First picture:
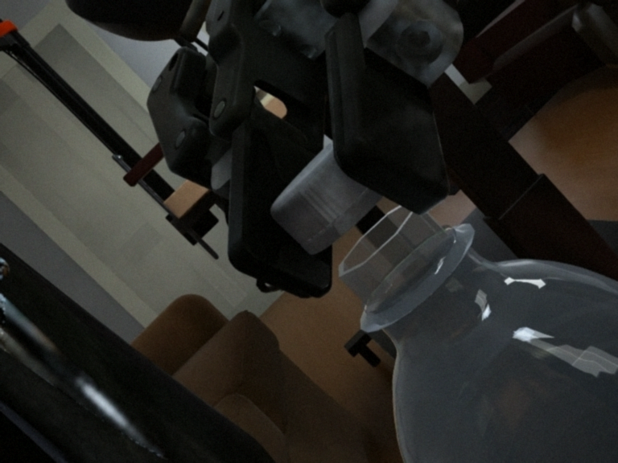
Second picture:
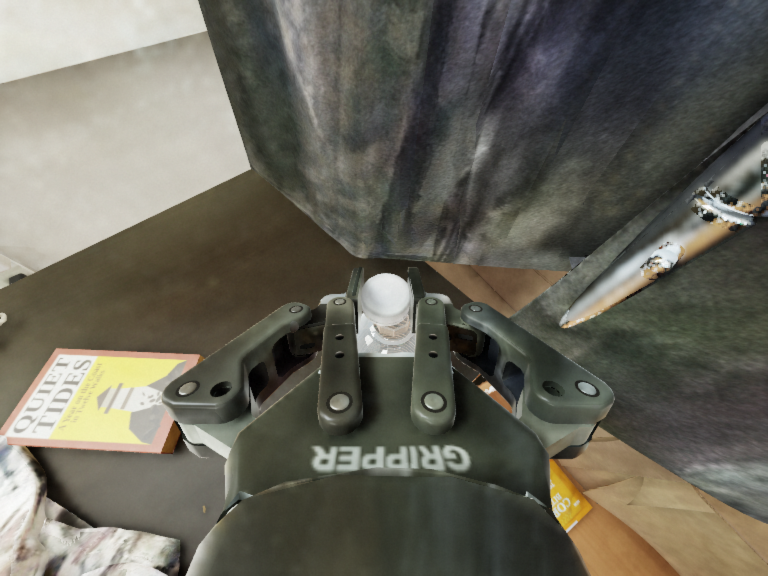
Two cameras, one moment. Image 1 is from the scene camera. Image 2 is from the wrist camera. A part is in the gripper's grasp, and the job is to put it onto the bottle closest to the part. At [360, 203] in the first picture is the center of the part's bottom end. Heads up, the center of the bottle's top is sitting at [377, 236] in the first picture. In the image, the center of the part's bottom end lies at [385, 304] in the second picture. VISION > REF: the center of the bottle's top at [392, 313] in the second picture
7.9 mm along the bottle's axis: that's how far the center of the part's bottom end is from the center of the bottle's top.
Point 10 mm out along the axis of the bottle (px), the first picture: [343, 201]
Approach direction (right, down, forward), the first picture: [0.69, 0.71, 0.13]
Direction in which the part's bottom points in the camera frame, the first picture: [0.71, 0.69, 0.12]
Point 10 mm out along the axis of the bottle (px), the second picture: [393, 305]
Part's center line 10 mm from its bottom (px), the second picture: [386, 295]
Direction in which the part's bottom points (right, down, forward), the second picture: [-0.01, 0.53, 0.85]
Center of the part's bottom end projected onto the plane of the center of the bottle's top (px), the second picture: [386, 310]
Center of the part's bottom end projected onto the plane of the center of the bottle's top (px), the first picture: [387, 231]
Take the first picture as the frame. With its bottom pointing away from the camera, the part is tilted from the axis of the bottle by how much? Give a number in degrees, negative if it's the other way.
0
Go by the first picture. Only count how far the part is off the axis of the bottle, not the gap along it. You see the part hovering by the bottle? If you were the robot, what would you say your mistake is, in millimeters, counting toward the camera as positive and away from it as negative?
+4.1 mm
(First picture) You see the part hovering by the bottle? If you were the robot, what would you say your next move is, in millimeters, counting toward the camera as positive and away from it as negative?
-4.1 mm
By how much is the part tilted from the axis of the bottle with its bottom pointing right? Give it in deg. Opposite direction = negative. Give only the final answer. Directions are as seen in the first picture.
1
